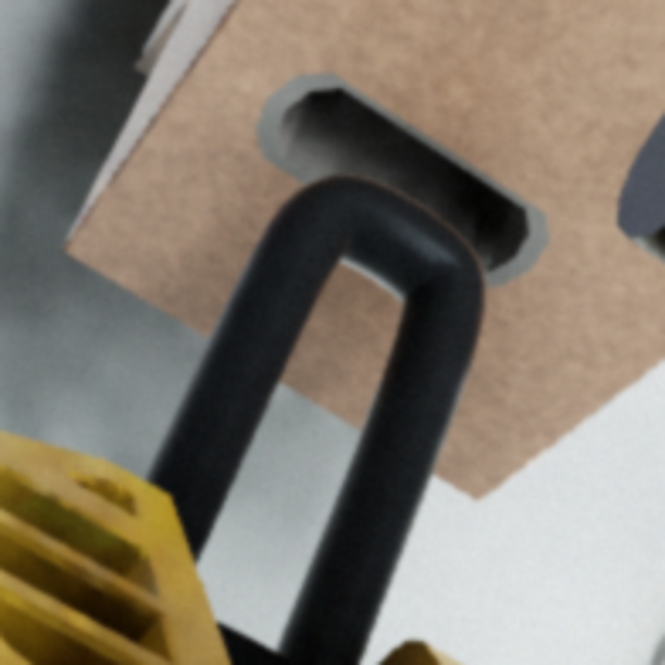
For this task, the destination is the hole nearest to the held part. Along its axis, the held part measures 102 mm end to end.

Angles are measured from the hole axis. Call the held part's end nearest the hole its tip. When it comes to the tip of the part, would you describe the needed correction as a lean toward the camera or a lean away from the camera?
Away
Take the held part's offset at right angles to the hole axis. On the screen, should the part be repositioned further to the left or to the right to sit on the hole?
It should be repositioned further to the left.
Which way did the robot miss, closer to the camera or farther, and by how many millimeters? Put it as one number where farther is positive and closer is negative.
-1.8 mm
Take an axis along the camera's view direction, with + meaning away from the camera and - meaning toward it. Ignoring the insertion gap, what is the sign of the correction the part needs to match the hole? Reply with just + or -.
+
